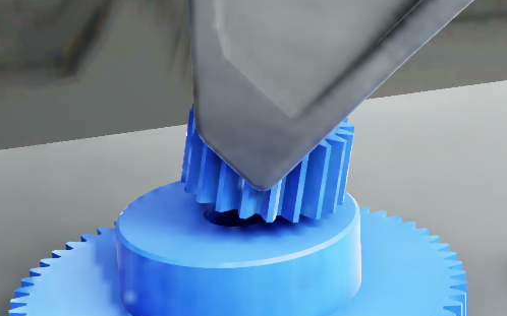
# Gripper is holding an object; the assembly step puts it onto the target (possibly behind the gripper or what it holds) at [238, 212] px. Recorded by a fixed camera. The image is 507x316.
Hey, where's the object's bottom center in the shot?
[263, 187]

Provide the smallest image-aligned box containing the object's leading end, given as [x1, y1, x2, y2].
[180, 156, 343, 222]

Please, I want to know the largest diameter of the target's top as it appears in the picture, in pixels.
245 px

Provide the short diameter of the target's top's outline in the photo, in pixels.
93 px

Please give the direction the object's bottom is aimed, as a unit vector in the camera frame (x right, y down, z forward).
[-0.16, 0.96, 0.23]

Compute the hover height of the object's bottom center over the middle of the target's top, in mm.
3.9 mm

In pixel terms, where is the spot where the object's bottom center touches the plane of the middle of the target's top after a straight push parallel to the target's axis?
[264, 214]

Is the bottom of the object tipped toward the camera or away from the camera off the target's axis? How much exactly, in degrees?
Away, 2 degrees

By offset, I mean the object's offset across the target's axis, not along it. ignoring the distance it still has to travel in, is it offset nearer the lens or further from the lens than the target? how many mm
nearer the lens, 1.1 mm

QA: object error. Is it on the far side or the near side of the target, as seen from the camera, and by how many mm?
Near side, 1.1 mm

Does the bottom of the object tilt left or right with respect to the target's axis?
Left

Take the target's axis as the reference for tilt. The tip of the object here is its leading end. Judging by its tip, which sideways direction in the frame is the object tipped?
Left
